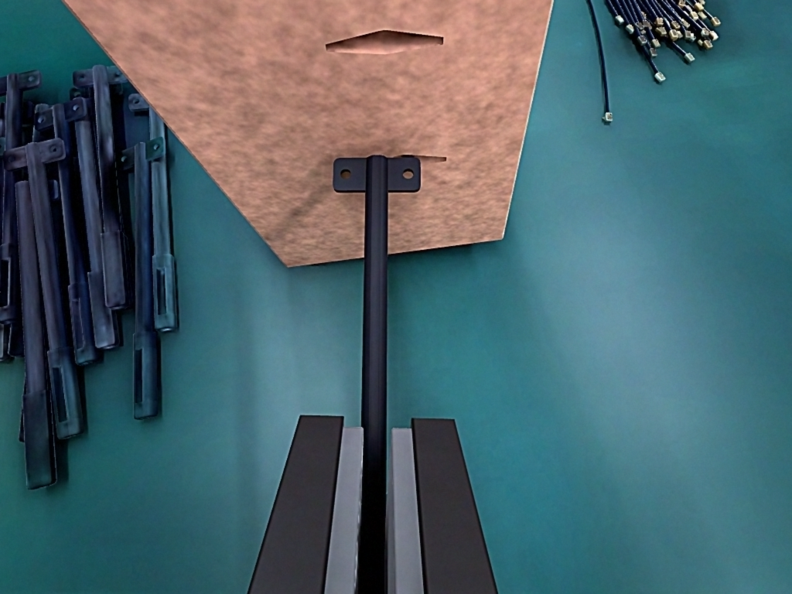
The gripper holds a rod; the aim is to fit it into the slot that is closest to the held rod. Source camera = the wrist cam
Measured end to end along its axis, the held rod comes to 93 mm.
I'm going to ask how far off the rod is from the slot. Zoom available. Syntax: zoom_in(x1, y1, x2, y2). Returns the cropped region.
zoom_in(140, 120, 560, 540)
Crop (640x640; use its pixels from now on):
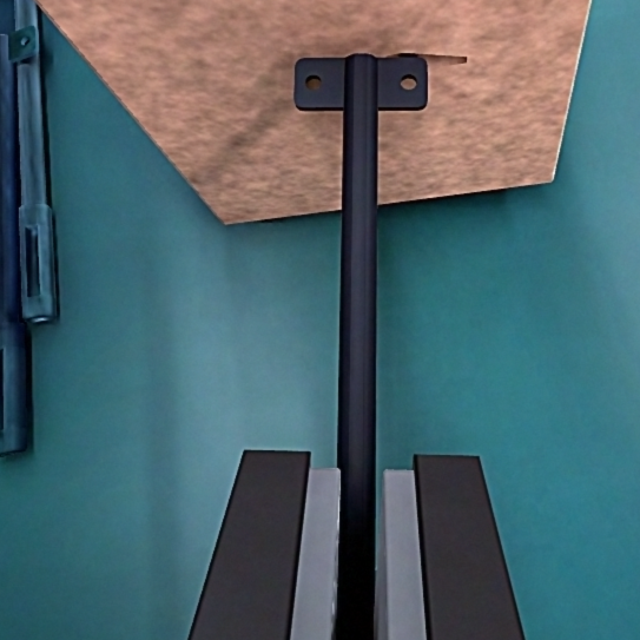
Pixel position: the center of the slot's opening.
(402, 62)
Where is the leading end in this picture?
(361, 58)
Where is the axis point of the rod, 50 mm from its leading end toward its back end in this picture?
(356, 433)
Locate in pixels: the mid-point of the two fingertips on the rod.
(357, 556)
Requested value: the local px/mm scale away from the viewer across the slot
4.4
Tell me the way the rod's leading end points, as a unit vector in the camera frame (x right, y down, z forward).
[0.00, -0.98, 0.21]
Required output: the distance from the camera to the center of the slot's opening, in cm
10.5 cm
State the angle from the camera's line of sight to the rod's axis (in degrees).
60.5 deg
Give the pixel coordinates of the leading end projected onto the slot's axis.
(404, 80)
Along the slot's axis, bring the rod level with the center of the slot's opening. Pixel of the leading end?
(359, 39)
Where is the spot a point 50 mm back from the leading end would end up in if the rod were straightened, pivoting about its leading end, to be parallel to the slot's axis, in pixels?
(391, 427)
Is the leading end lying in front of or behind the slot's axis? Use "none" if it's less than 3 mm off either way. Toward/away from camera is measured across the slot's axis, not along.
in front
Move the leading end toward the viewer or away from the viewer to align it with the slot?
away
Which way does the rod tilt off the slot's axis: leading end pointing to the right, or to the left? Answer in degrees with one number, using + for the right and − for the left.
5.3
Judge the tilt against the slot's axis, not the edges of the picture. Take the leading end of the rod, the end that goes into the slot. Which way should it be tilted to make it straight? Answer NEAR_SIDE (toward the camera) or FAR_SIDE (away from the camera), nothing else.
FAR_SIDE
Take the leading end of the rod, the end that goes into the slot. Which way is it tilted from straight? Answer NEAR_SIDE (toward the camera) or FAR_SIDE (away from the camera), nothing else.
NEAR_SIDE
